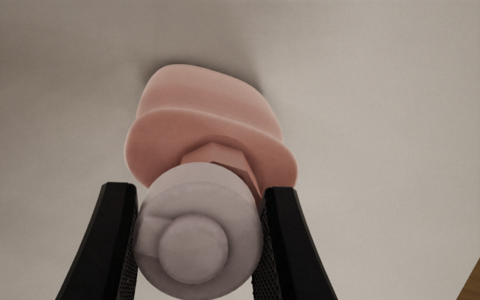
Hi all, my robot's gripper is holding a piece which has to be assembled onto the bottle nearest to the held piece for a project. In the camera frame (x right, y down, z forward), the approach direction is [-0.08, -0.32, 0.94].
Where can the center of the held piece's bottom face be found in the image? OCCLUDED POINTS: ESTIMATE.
(199, 215)
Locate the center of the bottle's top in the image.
(217, 203)
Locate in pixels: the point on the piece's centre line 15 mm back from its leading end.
(198, 247)
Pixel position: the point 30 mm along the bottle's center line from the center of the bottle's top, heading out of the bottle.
(223, 283)
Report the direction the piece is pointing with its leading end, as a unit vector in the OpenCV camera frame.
[-0.08, -0.27, 0.96]
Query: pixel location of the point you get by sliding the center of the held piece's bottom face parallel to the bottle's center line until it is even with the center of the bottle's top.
(199, 213)
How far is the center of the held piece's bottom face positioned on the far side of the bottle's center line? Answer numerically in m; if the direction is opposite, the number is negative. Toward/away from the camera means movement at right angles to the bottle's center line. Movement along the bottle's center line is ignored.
+0.0022
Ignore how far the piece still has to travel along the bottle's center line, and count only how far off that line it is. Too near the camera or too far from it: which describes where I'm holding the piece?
Too far from it.
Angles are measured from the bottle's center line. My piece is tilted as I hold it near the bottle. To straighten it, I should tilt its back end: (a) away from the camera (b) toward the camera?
a
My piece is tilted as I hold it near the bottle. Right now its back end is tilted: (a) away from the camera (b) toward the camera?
b
